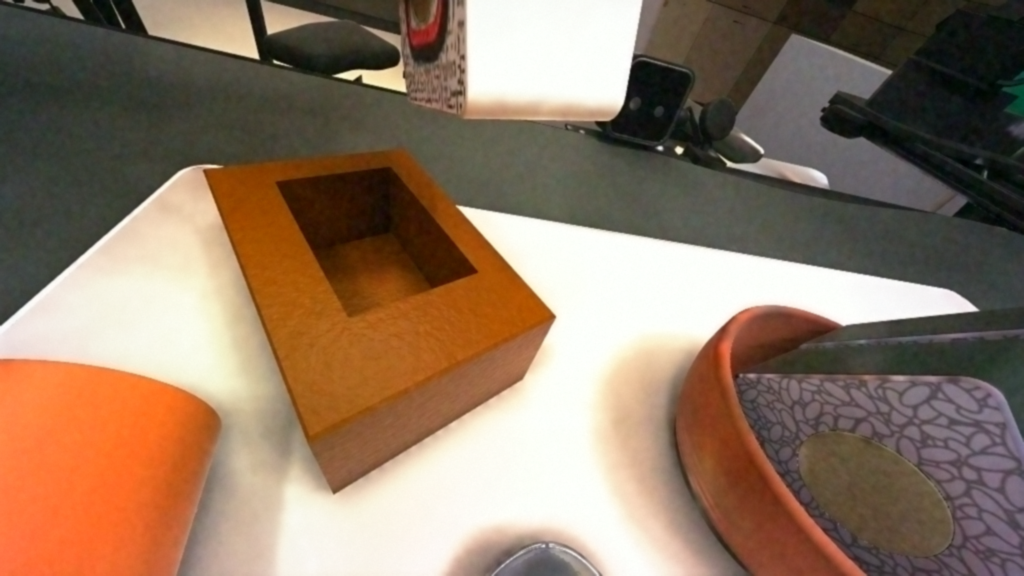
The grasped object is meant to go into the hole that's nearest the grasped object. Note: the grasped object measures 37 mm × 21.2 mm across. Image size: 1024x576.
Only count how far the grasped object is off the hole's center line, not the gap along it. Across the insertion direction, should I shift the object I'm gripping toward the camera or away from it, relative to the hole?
I should shift it away from the camera.

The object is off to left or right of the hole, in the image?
Right

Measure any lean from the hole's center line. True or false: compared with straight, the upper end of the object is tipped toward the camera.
False

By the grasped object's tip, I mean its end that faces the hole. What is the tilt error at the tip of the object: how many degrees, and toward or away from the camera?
19° toward the camera

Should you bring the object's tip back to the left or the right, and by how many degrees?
The left, 8°
